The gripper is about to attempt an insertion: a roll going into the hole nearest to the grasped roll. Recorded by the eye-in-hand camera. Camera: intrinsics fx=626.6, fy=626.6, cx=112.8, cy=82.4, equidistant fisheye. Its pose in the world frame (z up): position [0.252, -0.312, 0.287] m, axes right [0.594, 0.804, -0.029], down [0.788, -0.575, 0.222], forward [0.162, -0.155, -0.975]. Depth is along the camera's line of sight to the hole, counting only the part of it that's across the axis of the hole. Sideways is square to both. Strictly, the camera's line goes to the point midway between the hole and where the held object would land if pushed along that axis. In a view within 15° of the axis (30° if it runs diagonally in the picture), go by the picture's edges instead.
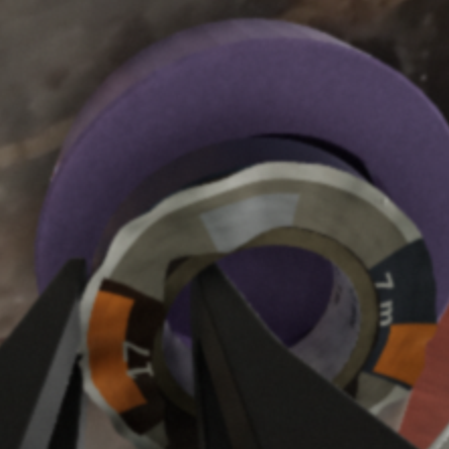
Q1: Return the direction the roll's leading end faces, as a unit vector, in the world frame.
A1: [0.07, -0.03, -1.00]
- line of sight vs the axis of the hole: 32°
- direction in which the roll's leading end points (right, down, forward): [0.05, -0.15, 0.99]
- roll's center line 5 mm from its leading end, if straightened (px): (252, 303)
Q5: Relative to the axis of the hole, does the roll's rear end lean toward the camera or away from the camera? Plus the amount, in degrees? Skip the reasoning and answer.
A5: toward, 4°
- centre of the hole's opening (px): (267, 269)
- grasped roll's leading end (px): (248, 289)
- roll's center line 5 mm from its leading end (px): (252, 301)
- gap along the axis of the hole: 16 mm
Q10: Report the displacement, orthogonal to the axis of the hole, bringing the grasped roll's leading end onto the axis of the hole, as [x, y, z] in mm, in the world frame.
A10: [8.0, 3.1, 0.0]
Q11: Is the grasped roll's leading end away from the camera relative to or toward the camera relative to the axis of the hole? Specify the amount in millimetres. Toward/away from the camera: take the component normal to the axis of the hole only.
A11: toward, 7 mm
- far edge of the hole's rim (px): (300, 369)
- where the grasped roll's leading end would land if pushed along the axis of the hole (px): (236, 251)
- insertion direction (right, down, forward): [0.03, -0.22, 0.97]
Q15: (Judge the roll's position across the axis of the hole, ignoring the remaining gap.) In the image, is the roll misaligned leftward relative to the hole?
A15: Yes
